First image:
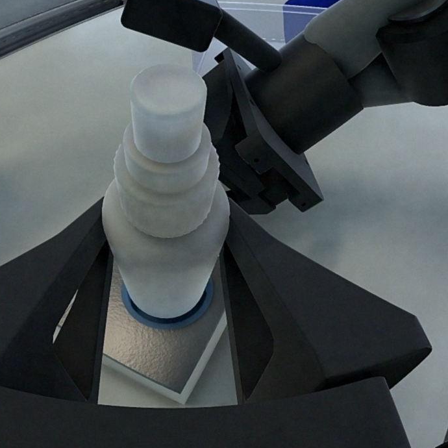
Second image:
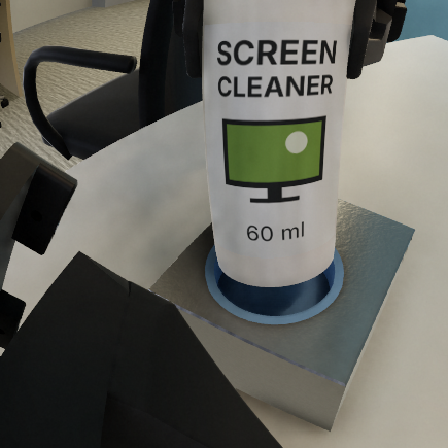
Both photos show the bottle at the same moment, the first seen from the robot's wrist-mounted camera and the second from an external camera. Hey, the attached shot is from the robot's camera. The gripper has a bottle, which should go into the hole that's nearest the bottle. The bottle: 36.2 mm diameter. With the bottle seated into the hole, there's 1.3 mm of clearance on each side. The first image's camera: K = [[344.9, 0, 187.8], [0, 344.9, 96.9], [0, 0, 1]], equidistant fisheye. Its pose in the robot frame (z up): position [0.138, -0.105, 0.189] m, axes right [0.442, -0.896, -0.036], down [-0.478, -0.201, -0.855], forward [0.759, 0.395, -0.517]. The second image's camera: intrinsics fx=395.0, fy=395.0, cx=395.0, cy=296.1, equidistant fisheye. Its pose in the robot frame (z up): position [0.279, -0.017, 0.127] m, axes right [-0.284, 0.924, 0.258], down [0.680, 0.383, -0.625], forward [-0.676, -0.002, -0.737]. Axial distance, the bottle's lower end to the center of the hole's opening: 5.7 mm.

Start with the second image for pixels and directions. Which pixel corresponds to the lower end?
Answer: [275, 253]
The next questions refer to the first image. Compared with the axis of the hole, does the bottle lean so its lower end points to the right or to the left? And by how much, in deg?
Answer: 3° left
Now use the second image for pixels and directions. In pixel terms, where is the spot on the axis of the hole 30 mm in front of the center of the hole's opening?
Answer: [280, 187]
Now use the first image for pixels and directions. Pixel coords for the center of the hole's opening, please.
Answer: [166, 287]
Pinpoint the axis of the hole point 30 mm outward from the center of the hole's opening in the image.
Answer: [160, 255]
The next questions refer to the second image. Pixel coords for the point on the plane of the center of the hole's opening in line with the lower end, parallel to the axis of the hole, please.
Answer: [275, 266]
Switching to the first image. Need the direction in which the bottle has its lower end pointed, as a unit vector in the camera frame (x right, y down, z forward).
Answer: [-0.06, 0.72, 0.69]
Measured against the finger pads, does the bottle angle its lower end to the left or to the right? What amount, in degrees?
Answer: 1° left
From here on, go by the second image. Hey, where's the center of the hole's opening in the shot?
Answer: [274, 266]
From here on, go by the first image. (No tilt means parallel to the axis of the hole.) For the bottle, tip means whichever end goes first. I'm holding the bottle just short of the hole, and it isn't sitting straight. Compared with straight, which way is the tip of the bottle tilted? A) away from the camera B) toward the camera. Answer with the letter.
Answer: A
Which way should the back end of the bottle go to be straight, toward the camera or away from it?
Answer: Away from the camera, by 14°.
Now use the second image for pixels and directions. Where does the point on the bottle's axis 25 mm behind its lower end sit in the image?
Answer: [273, 175]
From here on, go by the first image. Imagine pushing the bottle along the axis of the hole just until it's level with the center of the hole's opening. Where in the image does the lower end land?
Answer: [166, 287]
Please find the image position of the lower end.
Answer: [165, 282]
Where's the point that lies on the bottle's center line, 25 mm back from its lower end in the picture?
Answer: [165, 266]
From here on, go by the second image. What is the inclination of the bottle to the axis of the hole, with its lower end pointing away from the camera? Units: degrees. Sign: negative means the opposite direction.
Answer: -13
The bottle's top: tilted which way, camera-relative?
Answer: Away from the camera.
